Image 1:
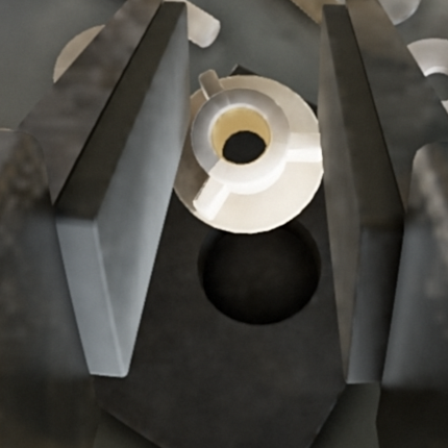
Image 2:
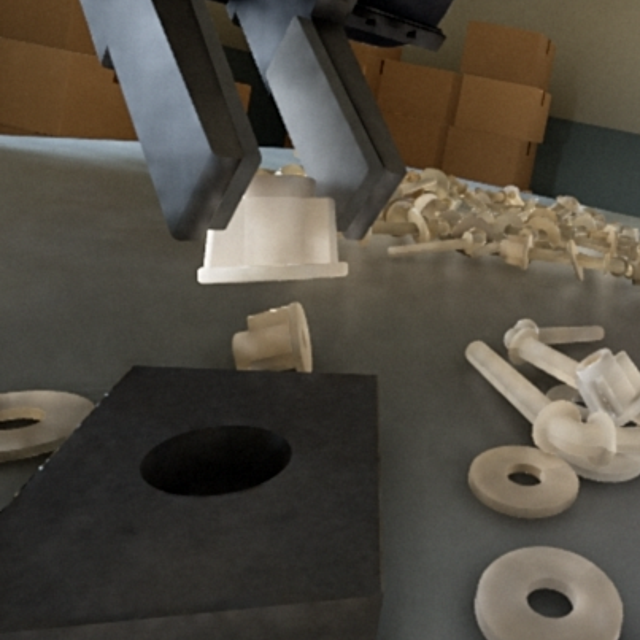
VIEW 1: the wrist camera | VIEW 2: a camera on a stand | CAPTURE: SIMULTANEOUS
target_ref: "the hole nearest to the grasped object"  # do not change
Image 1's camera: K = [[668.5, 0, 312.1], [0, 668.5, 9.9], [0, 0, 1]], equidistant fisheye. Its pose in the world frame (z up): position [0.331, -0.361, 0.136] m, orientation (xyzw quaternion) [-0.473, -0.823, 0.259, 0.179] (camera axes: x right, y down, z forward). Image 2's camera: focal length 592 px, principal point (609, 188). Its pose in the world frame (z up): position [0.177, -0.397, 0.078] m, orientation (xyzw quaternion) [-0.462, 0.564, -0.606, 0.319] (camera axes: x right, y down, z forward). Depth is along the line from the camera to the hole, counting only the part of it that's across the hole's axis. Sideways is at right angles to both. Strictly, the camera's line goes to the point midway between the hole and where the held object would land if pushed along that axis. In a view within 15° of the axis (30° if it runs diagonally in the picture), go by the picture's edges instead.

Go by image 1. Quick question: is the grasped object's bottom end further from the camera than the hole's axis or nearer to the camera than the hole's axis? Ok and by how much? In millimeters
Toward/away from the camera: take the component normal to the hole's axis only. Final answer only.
further, 7.5 mm
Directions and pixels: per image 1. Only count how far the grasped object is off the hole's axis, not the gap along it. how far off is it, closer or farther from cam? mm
farther, 7.5 mm
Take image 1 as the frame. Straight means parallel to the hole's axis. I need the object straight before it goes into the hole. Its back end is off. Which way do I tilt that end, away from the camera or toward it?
Away from the camera.
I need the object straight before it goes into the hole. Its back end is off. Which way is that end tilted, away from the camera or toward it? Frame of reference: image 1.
Toward the camera.
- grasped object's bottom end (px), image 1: (245, 154)
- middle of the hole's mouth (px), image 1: (259, 265)
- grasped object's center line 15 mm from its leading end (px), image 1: (241, 139)
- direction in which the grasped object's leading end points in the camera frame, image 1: [-0.07, 0.34, 0.94]
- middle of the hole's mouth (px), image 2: (220, 457)
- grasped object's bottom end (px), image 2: (277, 278)
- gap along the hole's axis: 37.8 mm
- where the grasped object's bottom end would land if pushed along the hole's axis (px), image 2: (243, 473)
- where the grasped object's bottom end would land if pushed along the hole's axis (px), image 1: (252, 230)
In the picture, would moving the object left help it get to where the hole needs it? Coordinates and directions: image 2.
Yes
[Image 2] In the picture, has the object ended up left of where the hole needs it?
No
